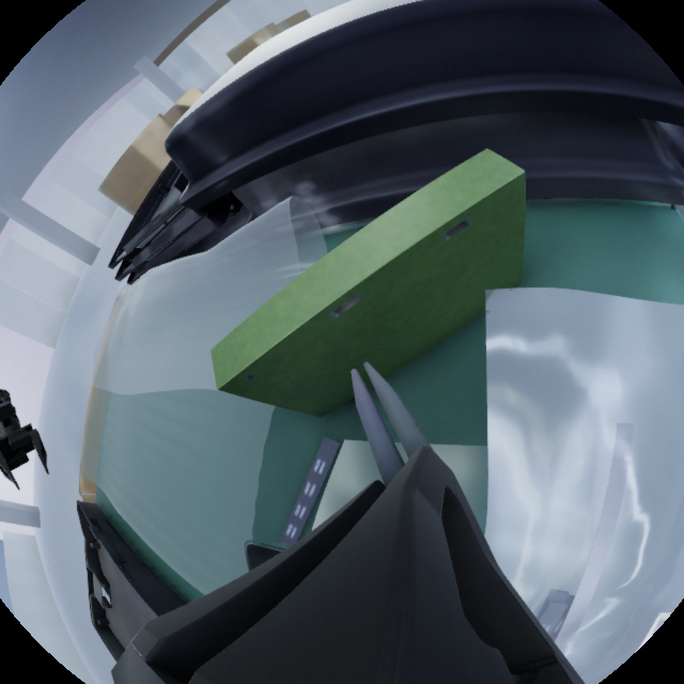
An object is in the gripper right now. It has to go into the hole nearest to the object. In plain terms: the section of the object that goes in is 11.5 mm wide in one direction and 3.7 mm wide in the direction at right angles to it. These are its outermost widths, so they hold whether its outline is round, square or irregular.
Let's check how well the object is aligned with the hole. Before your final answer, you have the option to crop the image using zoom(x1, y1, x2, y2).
zoom(210, 250, 440, 480)
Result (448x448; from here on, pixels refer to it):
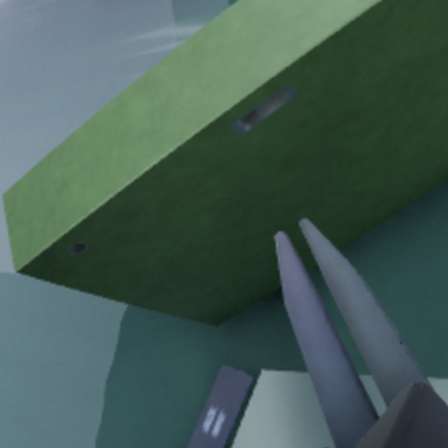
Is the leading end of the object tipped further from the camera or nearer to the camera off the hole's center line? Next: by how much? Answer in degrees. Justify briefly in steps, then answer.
If it were straight, the object would be seen about 64° from end-on
It's seen about 62° from end-on
Its back end leans 64 - 62 = 2° nearer to the camera, so its leading end points further from the camera
So: further, 2°
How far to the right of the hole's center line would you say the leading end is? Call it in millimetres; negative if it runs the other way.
-6.1
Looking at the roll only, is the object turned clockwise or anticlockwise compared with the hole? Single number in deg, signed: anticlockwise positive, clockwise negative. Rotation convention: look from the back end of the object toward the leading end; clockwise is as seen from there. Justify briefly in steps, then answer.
Across its leading end, its midline runs from x=274, y=234 to x=305, y=214
Matched to the hole, that would run from x=275, y=234 to x=305, y=214
So it's rolled about 1° clockwise
So: -1
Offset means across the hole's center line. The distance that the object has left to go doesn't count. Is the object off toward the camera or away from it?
away
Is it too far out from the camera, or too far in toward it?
Too far out from the camera, 2.9 mm.
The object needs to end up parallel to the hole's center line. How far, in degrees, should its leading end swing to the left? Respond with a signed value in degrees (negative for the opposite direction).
0
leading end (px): x=290, y=224
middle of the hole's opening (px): x=264, y=110
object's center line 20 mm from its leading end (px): x=334, y=314
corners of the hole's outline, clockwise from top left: x=236, y=122, x=284, y=88, x=293, y=97, x=246, y=131
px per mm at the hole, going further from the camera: 2.9
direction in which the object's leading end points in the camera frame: [-0.36, -0.75, 0.56]
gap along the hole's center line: 24.7 mm
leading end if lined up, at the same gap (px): x=315, y=203
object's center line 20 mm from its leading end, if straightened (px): x=335, y=314
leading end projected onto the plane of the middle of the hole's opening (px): x=243, y=130
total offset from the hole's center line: 6.7 mm
